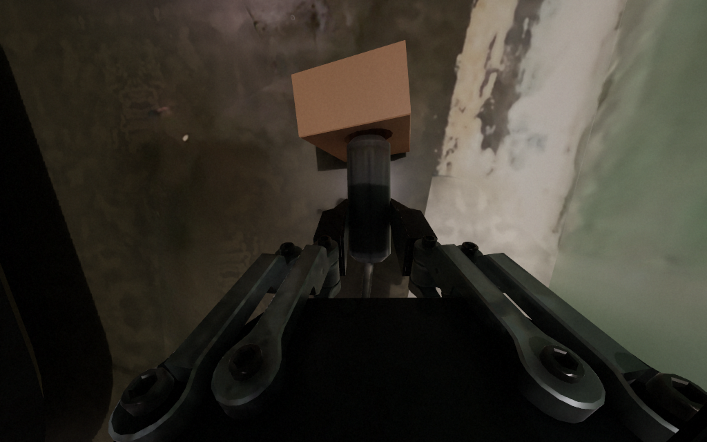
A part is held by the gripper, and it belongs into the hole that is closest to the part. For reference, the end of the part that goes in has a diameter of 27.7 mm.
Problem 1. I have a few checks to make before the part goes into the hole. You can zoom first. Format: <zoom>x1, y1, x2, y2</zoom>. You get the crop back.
<zoom>250, 100, 470, 320</zoom>
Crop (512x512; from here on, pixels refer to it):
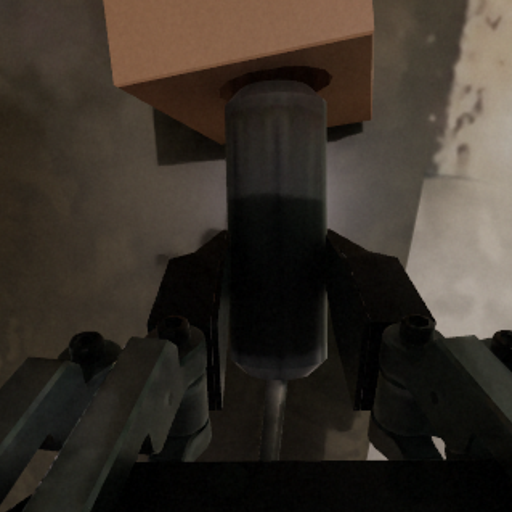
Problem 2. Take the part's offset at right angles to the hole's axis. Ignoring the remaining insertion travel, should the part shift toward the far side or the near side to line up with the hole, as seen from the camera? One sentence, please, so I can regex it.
It should shift toward the far side.
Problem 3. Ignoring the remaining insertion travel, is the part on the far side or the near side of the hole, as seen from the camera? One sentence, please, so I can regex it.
It is on the near side.
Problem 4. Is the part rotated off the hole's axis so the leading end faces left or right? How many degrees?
6° right
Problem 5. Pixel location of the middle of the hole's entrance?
x=274, y=87
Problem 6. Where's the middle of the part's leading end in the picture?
x=275, y=90
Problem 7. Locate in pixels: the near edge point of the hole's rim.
x=272, y=67
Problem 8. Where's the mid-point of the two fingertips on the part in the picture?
x=275, y=238
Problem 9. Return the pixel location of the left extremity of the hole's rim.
x=217, y=95
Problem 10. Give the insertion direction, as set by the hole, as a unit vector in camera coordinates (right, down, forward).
[-0.10, -0.99, -0.09]
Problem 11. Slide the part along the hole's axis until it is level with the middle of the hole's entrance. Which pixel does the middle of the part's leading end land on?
x=274, y=81
